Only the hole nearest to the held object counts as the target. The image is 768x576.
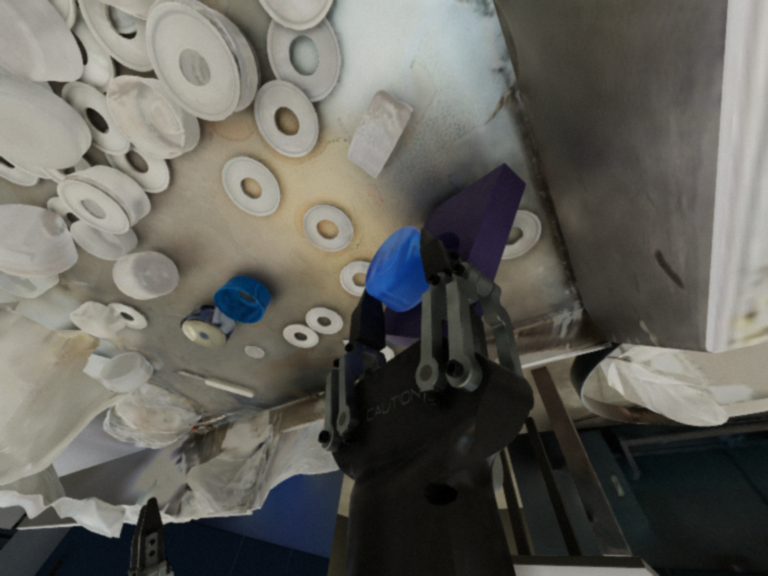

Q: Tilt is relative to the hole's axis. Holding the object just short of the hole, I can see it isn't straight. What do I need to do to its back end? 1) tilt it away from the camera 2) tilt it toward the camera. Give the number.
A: 1
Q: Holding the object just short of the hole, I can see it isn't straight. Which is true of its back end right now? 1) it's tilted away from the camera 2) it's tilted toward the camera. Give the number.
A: 2
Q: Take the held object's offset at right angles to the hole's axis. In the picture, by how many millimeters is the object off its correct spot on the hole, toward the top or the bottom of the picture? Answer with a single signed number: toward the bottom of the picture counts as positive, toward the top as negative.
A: +12 mm
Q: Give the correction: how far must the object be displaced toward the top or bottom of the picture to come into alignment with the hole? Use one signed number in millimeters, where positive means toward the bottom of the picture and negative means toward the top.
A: -12 mm
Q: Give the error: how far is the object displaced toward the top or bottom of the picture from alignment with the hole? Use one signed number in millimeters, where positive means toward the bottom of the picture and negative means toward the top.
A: +12 mm
